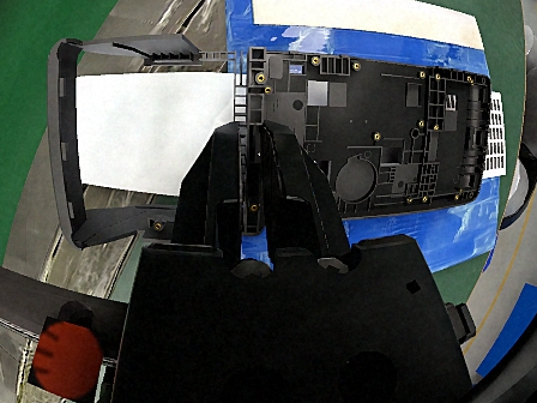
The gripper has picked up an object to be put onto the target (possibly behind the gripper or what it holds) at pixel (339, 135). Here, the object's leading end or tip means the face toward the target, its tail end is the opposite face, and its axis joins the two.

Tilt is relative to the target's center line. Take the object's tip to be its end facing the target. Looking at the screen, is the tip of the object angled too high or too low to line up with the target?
Too high
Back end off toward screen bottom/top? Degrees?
Toward screen bottom, 13°
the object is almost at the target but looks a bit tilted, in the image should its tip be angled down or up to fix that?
its tip should be angled down.
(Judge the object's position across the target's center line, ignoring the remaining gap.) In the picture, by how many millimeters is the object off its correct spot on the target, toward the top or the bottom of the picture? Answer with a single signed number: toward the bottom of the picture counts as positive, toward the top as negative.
+1.3 mm
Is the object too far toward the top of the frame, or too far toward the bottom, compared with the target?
Too far toward the bottom
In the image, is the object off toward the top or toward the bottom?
Bottom
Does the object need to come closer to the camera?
No.
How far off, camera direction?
6.6 mm too close to the camera.
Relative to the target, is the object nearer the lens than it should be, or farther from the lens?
Nearer
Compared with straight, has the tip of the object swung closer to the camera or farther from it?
farther
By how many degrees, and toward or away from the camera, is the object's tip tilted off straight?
3 degrees, away from the camera.
